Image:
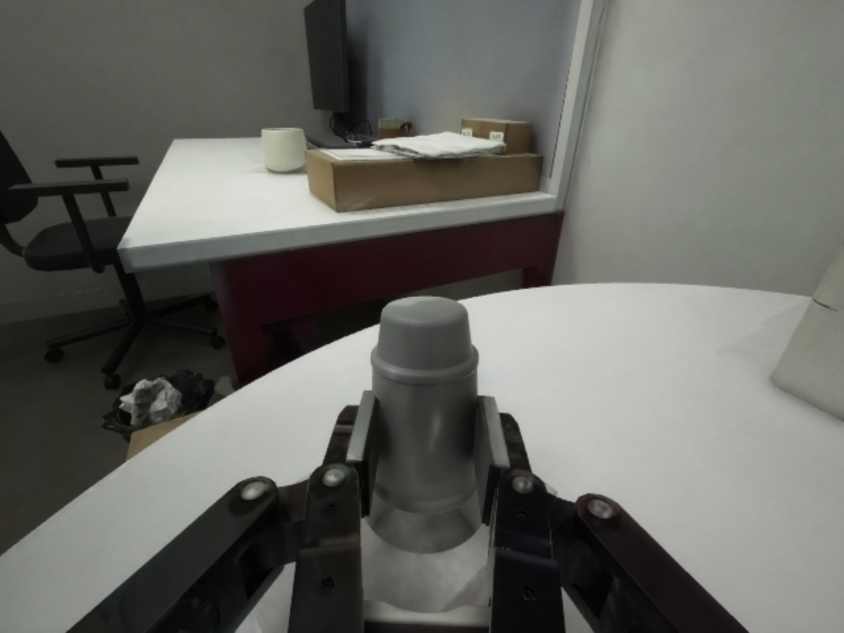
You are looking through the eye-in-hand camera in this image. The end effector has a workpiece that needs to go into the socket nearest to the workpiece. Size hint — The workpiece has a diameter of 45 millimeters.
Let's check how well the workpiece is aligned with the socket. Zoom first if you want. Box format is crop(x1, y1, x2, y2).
crop(230, 230, 600, 600)
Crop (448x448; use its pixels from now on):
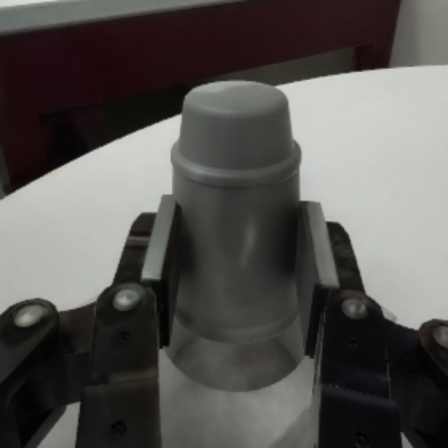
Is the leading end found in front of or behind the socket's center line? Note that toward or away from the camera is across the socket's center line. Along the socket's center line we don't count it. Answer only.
behind
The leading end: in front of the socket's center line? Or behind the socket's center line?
behind
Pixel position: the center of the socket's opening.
[235, 314]
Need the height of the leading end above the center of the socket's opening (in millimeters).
6
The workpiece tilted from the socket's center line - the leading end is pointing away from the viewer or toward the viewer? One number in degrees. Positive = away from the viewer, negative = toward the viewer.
-9.2
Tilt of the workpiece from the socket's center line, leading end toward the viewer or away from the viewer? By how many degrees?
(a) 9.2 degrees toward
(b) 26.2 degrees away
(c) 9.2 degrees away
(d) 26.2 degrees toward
a
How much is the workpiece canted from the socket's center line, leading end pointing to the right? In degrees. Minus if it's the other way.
0.6
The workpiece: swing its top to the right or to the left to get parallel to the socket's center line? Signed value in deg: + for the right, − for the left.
0.6
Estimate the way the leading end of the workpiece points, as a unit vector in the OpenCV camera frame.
[-0.01, 0.94, 0.33]
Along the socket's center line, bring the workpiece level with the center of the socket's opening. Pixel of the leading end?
[235, 303]
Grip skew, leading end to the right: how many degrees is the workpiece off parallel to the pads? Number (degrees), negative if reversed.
1.8
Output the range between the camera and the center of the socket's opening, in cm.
16.9 cm
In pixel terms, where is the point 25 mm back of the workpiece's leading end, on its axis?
[237, 226]
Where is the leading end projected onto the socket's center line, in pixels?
[235, 303]
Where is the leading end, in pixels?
[235, 292]
